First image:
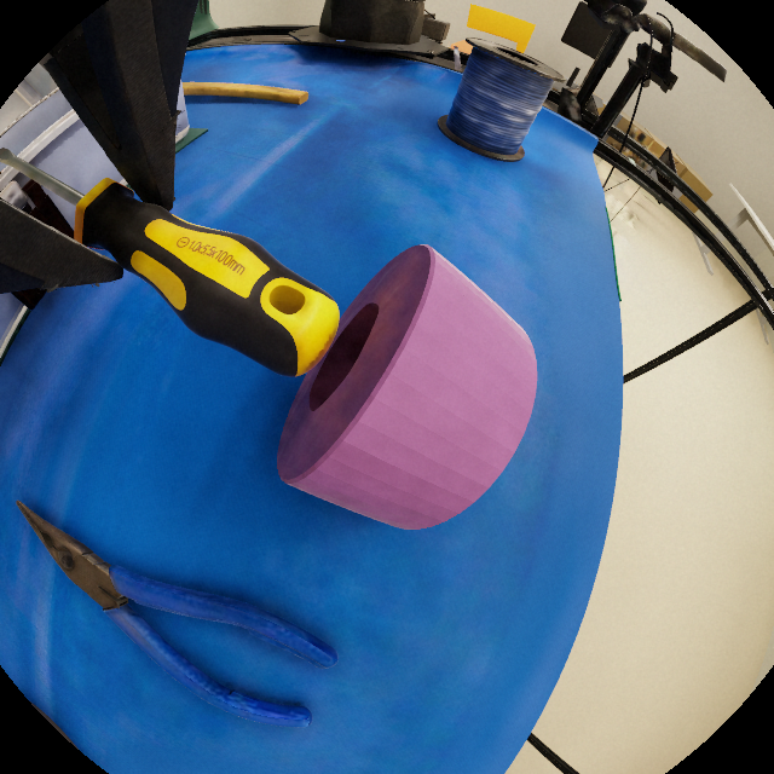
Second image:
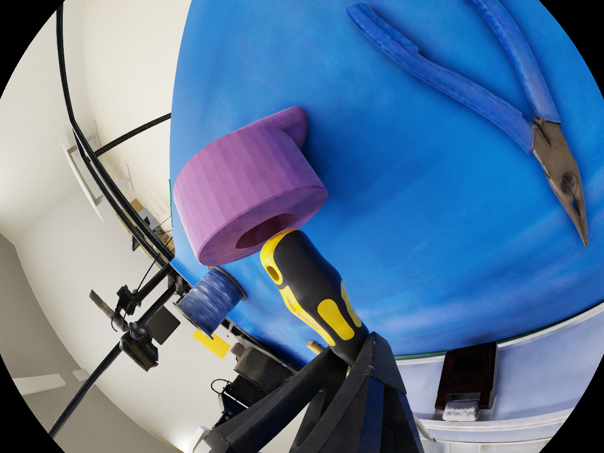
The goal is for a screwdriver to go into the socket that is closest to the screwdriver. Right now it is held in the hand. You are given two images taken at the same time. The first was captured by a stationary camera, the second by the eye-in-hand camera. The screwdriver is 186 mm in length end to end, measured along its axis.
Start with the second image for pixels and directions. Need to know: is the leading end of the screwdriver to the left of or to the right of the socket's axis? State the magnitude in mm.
2.8 mm right
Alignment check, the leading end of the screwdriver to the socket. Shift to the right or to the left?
Left
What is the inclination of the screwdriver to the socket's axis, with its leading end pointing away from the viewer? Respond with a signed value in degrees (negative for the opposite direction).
-7
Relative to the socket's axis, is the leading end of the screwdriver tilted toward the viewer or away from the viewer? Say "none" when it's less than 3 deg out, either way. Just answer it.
Toward
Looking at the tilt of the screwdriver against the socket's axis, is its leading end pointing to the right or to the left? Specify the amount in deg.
5 deg left
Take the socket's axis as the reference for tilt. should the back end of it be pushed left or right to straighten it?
left
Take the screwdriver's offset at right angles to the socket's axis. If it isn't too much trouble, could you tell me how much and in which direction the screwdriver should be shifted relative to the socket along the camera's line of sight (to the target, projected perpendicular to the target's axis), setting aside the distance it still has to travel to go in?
3.0 mm toward the camera
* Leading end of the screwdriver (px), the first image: (328, 348)
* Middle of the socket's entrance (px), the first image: (340, 354)
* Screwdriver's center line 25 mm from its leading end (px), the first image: (246, 298)
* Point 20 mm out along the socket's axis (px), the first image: (269, 310)
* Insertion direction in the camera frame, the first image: [0.79, 0.48, 0.38]
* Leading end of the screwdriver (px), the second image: (274, 235)
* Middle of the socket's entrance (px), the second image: (265, 232)
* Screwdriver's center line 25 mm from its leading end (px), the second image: (305, 279)
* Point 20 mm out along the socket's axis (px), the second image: (287, 271)
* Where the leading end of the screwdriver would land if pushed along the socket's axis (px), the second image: (271, 230)
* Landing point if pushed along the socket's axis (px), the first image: (336, 354)
